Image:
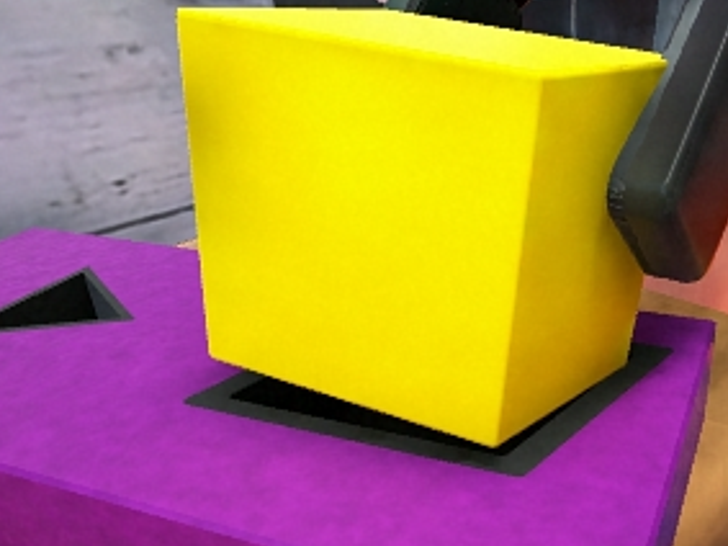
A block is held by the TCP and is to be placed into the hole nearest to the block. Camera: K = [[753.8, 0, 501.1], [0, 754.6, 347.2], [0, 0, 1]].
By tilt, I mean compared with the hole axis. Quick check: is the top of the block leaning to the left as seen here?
No.
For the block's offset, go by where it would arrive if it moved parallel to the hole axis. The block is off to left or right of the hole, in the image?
Left
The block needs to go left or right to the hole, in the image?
Right
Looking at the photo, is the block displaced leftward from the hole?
Yes
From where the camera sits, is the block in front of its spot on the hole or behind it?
in front
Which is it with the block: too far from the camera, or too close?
Too close to the camera, 3.5 mm.
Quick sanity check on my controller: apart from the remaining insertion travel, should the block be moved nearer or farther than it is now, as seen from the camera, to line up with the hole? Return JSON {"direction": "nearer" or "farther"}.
{"direction": "farther"}
